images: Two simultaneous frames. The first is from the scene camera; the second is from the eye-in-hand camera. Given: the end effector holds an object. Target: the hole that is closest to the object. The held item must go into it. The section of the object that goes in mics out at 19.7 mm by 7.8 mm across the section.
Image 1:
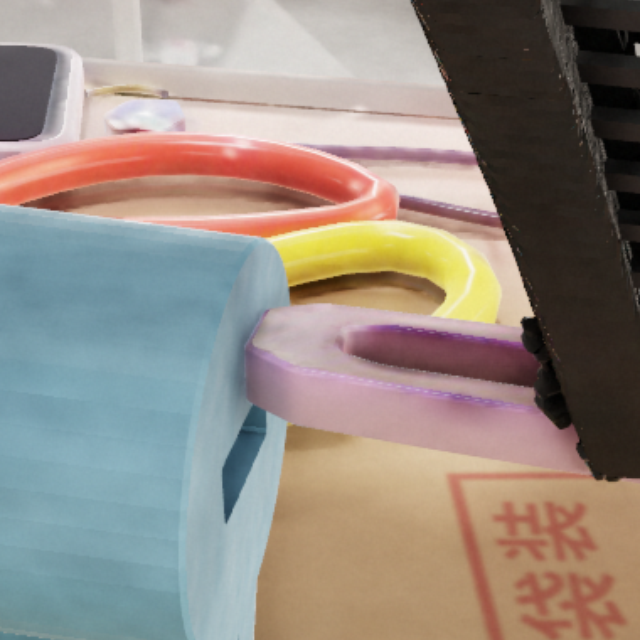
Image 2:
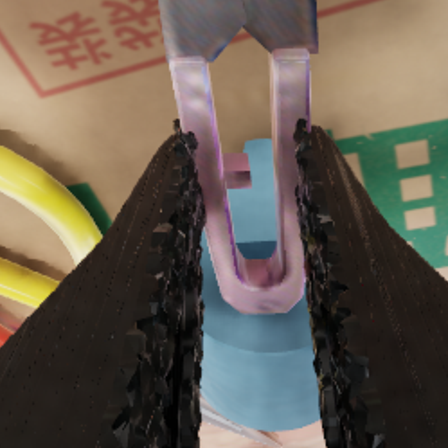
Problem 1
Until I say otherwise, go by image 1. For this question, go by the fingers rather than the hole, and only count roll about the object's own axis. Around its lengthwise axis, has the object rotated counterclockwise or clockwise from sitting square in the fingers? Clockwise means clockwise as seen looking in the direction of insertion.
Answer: Clockwise

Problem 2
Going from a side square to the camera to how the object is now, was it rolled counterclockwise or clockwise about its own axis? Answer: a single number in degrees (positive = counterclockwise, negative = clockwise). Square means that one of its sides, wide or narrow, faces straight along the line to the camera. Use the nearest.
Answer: 28

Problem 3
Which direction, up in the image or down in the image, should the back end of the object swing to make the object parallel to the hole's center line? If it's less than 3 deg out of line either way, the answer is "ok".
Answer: ok

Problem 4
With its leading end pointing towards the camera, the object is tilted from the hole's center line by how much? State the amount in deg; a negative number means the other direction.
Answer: 1

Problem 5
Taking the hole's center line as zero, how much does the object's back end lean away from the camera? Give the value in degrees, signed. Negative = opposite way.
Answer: 1

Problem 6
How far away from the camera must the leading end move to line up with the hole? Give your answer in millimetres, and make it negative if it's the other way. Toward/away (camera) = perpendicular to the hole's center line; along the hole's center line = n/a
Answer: 4

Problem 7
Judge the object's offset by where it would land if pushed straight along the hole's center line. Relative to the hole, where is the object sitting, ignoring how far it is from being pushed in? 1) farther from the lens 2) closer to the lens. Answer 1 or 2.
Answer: 2

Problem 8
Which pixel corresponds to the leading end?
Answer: (253, 354)

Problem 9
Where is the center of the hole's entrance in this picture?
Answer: (245, 449)

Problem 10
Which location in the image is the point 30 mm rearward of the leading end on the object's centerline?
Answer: (519, 391)

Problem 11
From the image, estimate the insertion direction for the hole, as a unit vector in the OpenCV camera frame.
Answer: [-0.99, -0.13, 0.04]

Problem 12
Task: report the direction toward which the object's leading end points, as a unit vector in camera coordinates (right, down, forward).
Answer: [-0.99, -0.14, 0.02]

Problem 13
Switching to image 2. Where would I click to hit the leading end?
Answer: (262, 299)

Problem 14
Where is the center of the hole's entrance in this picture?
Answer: (270, 256)

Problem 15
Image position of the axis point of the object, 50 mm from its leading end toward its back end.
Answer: (247, 139)

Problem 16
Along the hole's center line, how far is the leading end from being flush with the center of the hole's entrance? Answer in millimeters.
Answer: 0 mm

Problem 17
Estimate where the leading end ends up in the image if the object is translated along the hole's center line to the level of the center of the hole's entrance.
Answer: (262, 300)

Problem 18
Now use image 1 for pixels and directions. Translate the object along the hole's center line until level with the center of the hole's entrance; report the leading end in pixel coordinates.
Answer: (250, 353)

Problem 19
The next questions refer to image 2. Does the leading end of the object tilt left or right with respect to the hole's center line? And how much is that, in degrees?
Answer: Right, 1 deg

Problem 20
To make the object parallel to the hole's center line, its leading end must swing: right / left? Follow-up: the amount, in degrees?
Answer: Left, 1 deg
